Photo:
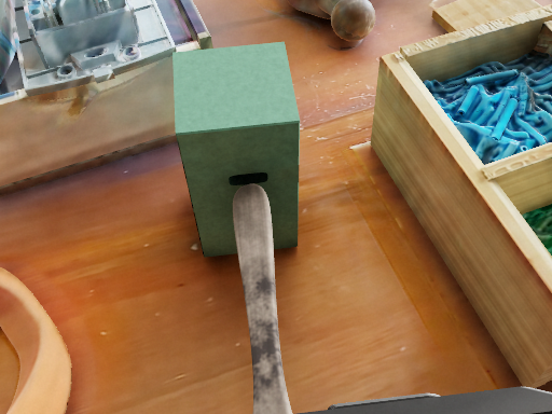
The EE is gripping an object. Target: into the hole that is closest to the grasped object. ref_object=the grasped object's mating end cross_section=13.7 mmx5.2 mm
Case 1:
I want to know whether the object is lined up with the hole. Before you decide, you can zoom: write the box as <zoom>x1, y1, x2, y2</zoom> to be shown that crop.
<zoom>170, 150, 320, 300</zoom>
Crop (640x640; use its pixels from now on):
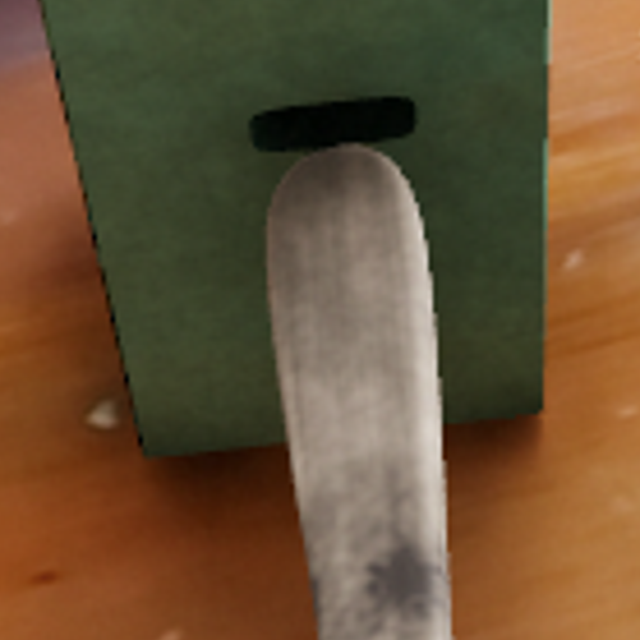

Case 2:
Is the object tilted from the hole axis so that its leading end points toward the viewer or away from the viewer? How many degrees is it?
7° away

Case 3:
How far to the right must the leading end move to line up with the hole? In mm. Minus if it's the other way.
0.2

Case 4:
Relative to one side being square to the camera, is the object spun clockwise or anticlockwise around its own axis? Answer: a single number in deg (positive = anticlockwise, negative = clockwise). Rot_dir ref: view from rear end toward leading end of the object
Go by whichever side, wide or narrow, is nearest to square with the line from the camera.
10

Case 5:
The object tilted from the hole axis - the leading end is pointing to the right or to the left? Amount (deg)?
1° right

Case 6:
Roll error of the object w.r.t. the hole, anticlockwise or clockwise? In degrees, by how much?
10° anticlockwise

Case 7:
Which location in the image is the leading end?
[336, 161]

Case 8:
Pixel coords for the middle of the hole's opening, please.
[333, 124]

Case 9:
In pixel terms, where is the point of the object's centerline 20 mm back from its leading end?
[353, 329]

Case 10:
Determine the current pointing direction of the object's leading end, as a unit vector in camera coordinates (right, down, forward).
[-0.10, -0.73, 0.68]

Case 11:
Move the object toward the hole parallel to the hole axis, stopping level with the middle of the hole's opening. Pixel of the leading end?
[331, 125]

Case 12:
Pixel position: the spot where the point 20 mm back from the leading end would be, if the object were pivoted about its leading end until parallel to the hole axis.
[358, 347]

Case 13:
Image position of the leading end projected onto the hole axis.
[338, 160]
